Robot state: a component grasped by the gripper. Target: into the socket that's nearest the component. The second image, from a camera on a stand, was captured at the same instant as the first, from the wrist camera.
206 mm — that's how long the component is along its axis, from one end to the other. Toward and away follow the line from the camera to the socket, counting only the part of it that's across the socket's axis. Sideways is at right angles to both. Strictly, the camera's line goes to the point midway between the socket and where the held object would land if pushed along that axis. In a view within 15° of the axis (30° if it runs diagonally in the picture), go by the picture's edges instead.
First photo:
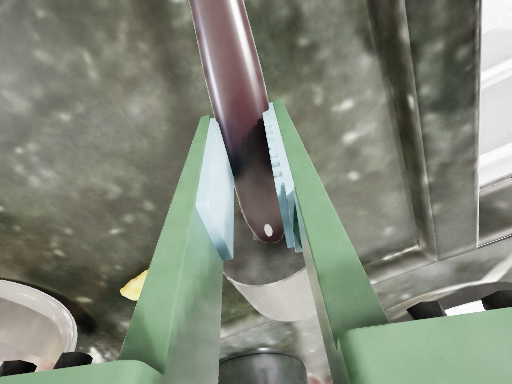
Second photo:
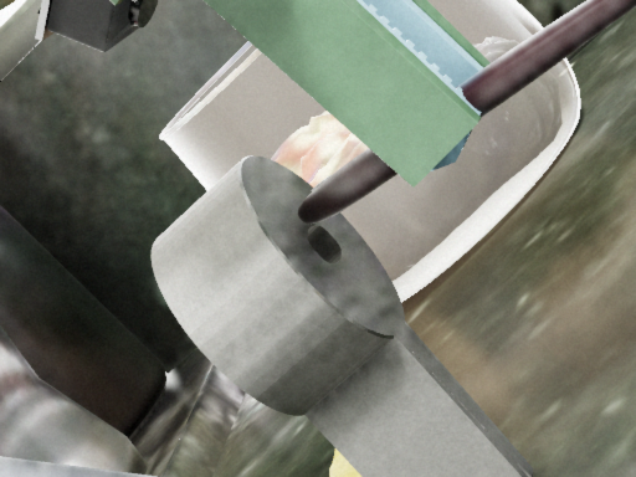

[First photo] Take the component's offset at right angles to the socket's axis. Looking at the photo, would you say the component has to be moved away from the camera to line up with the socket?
Yes
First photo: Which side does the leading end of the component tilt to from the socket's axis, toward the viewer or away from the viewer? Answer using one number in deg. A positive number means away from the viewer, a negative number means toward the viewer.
-1
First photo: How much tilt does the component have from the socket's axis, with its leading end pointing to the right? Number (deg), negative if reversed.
-15
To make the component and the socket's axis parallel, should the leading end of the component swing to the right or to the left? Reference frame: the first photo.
Right
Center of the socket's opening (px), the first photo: (269, 229)
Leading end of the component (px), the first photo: (272, 240)
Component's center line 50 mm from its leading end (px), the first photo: (247, 138)
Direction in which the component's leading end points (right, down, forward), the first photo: [0.21, 0.84, 0.50]
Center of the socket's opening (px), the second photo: (324, 244)
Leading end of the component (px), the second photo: (304, 215)
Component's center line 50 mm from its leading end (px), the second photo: (452, 113)
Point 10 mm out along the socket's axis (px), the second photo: (352, 219)
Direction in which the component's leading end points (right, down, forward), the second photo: [-0.72, 0.48, 0.50]
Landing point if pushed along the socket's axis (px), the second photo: (299, 219)
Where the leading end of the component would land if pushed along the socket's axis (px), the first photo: (273, 242)
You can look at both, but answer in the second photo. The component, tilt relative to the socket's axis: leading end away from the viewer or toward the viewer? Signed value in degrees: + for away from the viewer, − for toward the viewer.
13
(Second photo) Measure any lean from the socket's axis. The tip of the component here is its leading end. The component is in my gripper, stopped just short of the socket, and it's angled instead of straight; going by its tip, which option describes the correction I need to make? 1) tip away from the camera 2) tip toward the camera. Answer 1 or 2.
2
